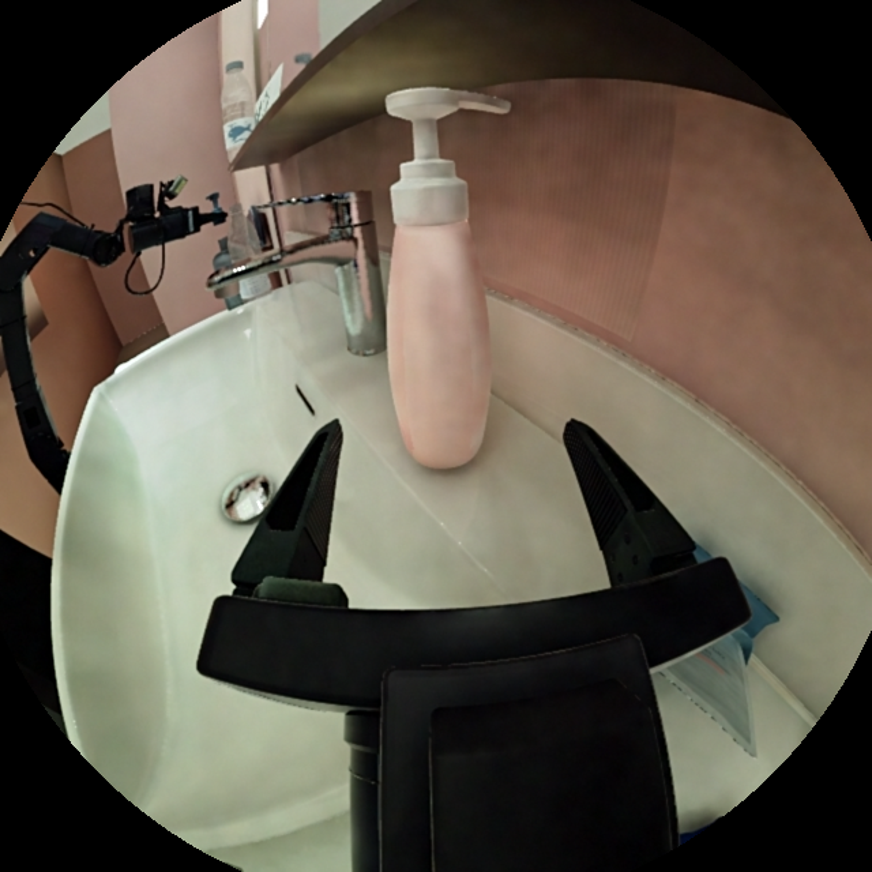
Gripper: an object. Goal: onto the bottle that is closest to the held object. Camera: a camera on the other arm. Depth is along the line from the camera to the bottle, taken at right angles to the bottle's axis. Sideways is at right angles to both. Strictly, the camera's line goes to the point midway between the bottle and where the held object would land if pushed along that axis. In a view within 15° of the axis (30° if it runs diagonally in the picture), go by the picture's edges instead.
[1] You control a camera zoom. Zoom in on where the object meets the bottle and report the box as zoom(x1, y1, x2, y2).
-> zoom(160, 150, 300, 290)
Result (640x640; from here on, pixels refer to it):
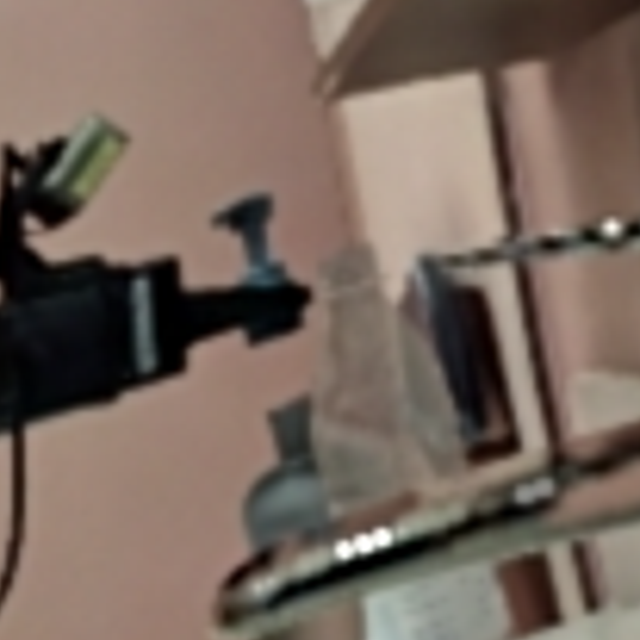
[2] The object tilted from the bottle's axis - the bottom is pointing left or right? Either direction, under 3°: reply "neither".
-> neither
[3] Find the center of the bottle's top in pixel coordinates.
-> (289, 402)
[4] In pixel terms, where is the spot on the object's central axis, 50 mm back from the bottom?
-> (255, 240)
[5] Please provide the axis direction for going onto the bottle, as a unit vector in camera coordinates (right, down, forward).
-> [0.03, 0.69, 0.72]
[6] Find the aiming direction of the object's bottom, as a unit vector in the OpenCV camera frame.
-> [0.03, 0.70, 0.71]
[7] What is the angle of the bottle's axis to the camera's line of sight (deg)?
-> 85.7°
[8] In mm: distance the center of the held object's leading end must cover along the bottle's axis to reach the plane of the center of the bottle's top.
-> Unclear at this size: about 0 to 49 mm. A closer look would help.
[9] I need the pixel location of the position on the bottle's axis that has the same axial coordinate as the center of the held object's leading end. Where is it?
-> (273, 339)
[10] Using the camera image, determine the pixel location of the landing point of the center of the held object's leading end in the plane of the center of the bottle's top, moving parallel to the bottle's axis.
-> (292, 400)
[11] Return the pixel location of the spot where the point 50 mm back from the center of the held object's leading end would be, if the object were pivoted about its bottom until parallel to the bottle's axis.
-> (254, 240)
